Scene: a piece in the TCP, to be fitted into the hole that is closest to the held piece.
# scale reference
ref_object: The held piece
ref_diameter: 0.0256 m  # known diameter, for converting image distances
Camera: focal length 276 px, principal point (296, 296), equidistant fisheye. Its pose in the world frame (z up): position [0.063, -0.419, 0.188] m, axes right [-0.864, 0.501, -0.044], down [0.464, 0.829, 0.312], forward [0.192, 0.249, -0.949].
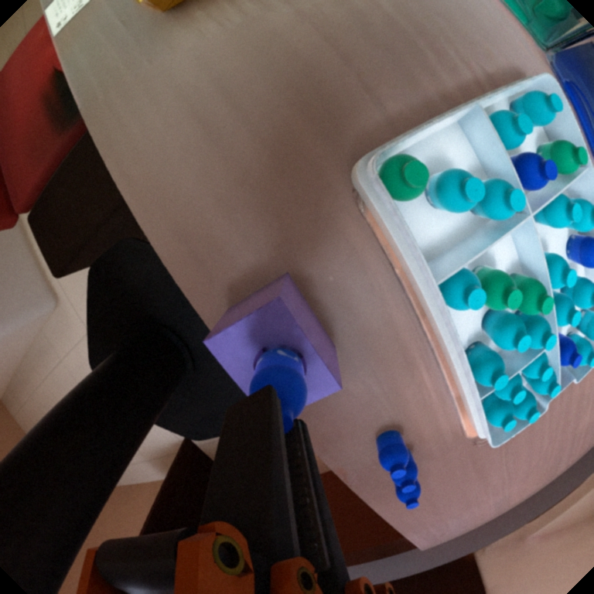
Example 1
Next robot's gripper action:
Tilt the piece's tail end 4° left, pivoting on its leading end. Then push it straight in.
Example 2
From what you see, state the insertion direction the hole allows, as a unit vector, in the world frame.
[0.00, 0.00, -1.00]
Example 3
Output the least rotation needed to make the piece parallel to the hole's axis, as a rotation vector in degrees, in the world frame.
[1, 4, 0]
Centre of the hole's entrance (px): (279, 367)
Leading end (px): (279, 368)
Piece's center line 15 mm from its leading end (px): (278, 385)
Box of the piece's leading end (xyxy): [256, 347, 303, 386]
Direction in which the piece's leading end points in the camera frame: [-0.02, -0.30, 0.95]
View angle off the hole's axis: 33°
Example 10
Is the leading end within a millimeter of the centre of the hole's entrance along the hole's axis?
Yes
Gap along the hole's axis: 0.9 mm
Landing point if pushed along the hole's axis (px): (280, 367)
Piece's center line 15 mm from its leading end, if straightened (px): (276, 385)
